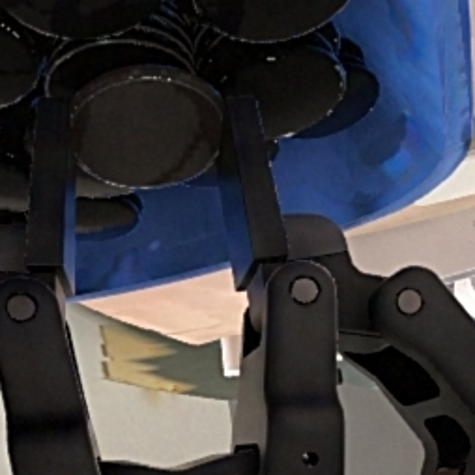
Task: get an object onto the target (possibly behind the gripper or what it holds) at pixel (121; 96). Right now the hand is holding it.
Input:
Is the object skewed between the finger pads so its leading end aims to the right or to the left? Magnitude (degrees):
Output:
Hard to tell from this view: somewhere between 23° left and 5° right. A closer look or another angle would help.
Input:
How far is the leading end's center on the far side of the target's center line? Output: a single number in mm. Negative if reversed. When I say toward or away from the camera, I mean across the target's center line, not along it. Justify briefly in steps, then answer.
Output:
Leading end at (146, 127), target at (121, 96)
Gap along the axis ≈ 9.5 mm
Pushed straight on, it lands at (144, 94)
Its miss has a component of 1.0 px nearer to the camera
Scale that way ≈ 2.6 px/mm
Offset = 1.0 / 2.6 = 0.4 mm
Final answer: -0.4
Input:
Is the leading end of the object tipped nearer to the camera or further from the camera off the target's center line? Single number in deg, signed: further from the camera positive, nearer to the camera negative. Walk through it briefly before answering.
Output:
If it were straight, the object would be seen about 55° from end-on
It's seen about 44° from end-on
Its tail end leans 55 - 44 = 11° nearer to the camera, so its leading end points further from the camera
Final answer: 11
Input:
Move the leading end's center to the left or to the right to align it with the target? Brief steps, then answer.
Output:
Leading end at (146, 127), target at (121, 96)
Gap along the axis ≈ 9.5 mm
Pushed straight on, it lands at (144, 94)
Its miss has a component of 22.6 px to the right
Scale that way ≈ 4.3 px/mm
Offset = 22.6 / 4.3 = 5.3 mm
Final answer: Left
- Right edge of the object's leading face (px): (228, 122)
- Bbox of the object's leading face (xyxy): [64, 63, 228, 179]
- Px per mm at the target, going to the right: 4.3
